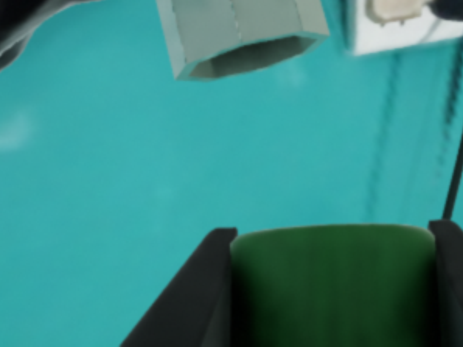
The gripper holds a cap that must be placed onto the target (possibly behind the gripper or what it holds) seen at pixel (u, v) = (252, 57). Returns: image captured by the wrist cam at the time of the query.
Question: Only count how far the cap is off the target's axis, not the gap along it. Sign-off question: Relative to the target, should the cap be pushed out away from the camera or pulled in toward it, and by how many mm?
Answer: In toward the camera, 2.9 mm
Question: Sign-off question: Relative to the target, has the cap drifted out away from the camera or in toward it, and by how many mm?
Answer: Out away from the camera, 2.9 mm
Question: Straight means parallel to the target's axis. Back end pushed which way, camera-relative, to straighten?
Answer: Away from the camera.
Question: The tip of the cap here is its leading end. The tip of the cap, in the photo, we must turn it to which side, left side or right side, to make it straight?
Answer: left
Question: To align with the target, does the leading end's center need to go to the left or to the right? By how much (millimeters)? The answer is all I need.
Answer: 3.6 mm left
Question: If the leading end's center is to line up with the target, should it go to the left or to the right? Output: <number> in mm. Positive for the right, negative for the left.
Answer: -3.6
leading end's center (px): (332, 232)
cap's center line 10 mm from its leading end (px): (334, 328)
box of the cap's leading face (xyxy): [228, 221, 434, 241]
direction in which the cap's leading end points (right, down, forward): [-0.04, -0.94, 0.34]
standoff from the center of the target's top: 20.7 mm
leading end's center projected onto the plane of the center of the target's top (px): (284, 54)
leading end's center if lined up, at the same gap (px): (300, 241)
